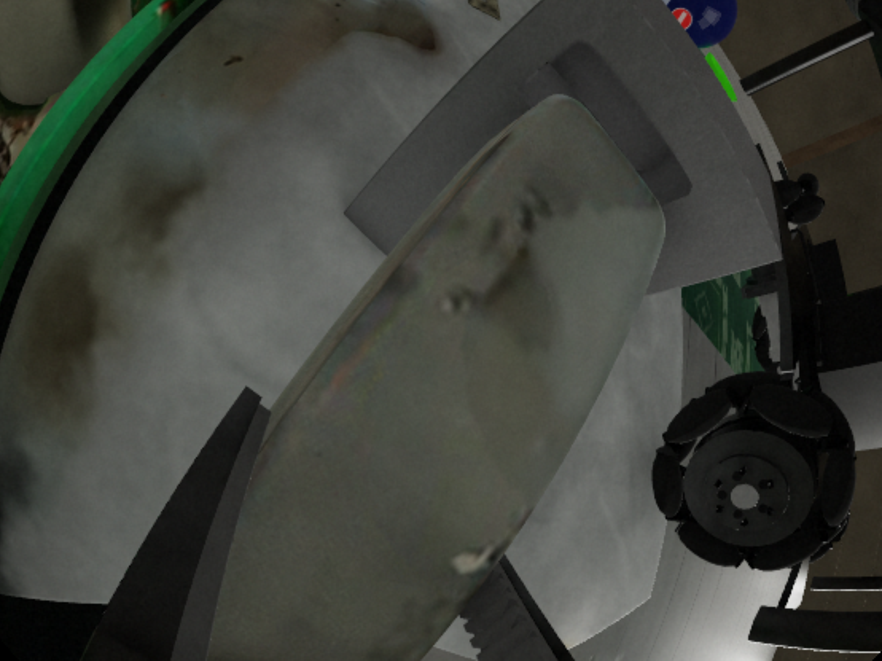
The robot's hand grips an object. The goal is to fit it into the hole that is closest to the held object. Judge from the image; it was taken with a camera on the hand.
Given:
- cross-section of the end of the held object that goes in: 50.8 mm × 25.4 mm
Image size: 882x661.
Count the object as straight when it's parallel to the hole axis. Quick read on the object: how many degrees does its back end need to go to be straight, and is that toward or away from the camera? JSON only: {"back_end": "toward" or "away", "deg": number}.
{"back_end": "toward", "deg": 9}
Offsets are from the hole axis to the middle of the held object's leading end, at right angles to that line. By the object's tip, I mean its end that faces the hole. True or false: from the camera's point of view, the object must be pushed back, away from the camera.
False
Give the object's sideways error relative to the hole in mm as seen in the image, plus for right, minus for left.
-1 mm
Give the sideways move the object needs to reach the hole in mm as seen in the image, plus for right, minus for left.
+1 mm
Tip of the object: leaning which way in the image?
Right
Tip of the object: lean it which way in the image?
Left
